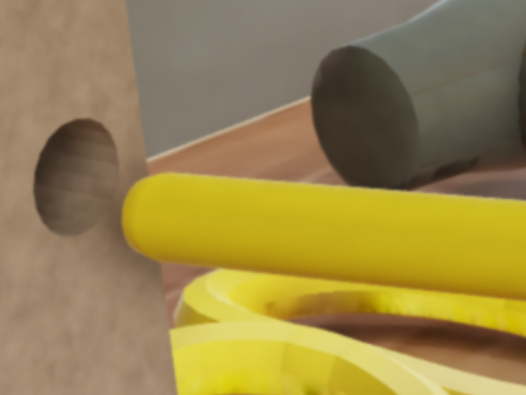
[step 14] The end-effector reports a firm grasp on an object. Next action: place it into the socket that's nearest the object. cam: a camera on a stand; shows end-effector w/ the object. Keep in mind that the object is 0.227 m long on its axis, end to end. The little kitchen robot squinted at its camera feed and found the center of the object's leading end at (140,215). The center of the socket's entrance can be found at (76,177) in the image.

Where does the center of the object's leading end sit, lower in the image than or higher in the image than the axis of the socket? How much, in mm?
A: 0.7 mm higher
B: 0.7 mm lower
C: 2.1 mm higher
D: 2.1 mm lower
D
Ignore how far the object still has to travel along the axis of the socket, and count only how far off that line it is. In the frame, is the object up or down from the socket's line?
It's down from the line in the frame.
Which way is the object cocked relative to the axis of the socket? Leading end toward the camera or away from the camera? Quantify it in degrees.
Away, 1 degree
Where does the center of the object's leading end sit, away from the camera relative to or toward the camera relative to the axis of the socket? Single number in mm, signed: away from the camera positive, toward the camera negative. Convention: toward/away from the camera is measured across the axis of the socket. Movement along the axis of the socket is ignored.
0.4
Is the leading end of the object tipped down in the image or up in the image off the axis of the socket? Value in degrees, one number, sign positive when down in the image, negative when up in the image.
5
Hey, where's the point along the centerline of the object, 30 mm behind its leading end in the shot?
(411,241)
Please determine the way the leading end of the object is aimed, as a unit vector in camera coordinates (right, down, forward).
[-0.76, -0.10, 0.65]
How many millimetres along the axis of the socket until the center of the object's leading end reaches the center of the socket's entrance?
8.0 mm
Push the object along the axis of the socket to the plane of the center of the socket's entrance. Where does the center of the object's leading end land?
(75,200)
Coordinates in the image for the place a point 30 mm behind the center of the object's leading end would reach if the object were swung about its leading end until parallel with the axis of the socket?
(408,275)
